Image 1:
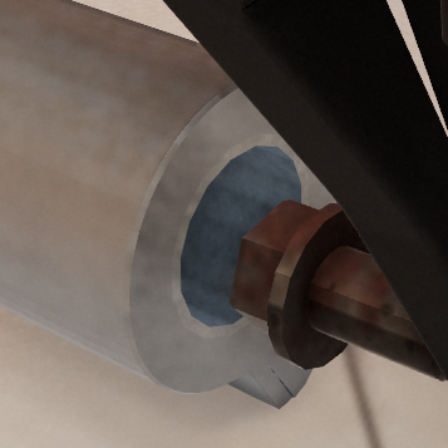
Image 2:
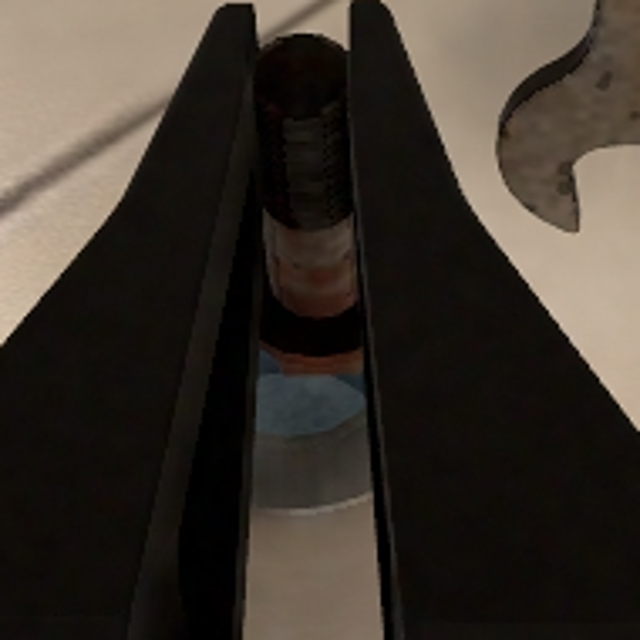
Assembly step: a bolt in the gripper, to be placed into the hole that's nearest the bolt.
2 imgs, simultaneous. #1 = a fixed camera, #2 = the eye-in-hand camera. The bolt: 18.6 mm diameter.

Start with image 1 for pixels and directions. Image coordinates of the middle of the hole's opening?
(243, 236)

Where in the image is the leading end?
(269, 264)

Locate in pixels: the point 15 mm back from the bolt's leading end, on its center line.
(378, 306)

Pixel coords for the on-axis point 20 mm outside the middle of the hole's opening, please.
(382, 294)

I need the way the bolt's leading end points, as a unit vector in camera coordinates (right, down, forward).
[-0.78, -0.28, 0.56]

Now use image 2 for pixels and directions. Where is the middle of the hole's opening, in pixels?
(288, 344)

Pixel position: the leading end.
(321, 321)

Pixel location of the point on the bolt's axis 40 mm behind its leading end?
(302, 93)

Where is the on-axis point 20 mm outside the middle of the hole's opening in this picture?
(281, 241)

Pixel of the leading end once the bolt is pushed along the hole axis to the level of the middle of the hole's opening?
(322, 355)

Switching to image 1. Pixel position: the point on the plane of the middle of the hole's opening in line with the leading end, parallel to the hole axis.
(221, 244)

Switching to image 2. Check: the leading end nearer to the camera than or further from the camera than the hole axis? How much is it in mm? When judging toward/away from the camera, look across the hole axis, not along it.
nearer, 1.7 mm

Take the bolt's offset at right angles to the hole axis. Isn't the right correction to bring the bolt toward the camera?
No

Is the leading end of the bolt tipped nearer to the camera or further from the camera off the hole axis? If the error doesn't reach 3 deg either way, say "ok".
ok

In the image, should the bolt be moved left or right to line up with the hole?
Left

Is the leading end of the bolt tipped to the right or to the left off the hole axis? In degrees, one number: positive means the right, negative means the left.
1.0

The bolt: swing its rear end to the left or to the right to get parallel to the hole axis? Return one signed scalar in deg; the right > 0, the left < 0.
1.0
